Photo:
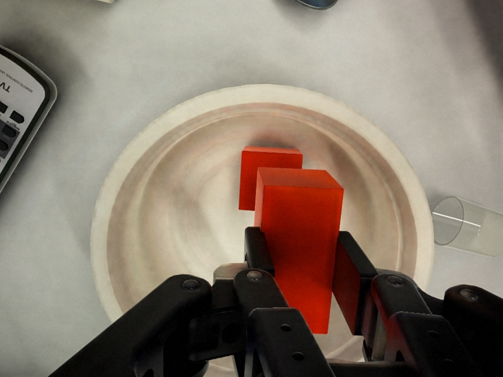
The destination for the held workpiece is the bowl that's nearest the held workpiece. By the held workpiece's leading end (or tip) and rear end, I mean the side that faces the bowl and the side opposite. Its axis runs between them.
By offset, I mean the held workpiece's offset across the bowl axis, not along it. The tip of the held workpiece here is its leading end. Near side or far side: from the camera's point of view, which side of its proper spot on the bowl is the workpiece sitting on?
Near side
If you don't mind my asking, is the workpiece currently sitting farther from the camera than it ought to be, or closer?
closer
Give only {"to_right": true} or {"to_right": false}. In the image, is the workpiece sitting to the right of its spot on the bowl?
{"to_right": true}
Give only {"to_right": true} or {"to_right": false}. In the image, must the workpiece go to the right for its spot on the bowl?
{"to_right": false}
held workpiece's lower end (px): (286, 234)
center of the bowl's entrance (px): (259, 258)
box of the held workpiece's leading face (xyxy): [248, 166, 325, 297]
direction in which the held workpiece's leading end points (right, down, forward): [0.01, -0.22, 0.98]
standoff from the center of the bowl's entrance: 1.0 mm
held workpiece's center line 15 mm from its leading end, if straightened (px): (290, 247)
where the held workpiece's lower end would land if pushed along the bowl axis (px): (285, 233)
